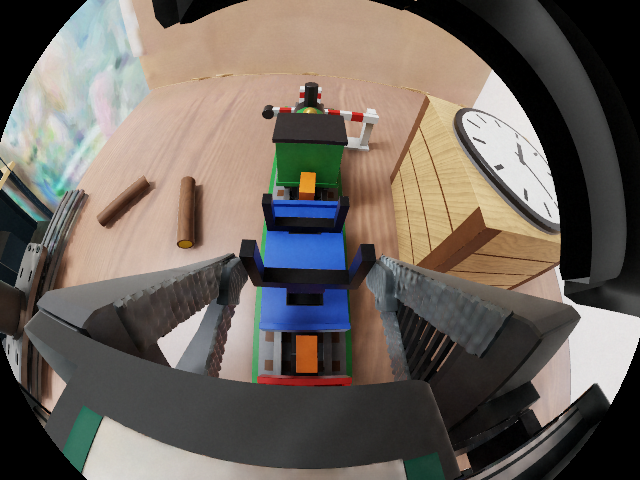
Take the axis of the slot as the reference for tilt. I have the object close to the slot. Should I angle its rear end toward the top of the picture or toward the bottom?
Bottom

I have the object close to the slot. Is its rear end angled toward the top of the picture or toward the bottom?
Top

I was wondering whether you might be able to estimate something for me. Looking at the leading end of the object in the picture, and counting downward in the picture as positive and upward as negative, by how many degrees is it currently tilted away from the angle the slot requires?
+4°
